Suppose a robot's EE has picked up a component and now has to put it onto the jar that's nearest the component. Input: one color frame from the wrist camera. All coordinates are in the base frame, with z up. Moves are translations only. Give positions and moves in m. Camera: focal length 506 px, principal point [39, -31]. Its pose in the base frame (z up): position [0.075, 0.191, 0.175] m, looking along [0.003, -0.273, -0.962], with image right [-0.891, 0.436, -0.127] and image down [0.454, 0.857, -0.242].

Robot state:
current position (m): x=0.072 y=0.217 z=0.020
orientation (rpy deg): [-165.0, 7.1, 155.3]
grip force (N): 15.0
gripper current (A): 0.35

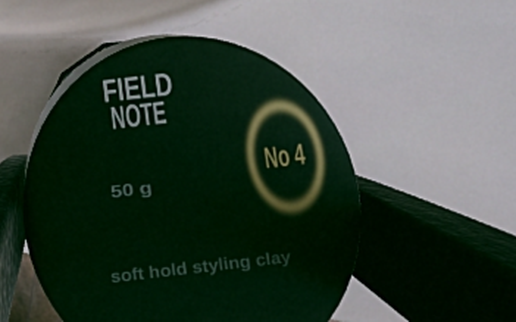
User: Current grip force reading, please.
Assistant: 15.0 N

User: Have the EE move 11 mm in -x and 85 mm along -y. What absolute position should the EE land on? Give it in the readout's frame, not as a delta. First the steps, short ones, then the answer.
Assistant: Now at x=0.072 y=0.217 z=0.020
Move by x=-0.011 y=-0.085 z=0.000
x: 0.072 - 0.011 = 0.061
y: 0.217 - 0.085 = 0.132
z: 0.020 + 0.000 = 0.020
Answer: x=0.061 y=0.132 z=0.020

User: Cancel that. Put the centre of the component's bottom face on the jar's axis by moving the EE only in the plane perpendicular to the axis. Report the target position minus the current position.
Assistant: x=0.002 y=-0.008 z=0.000
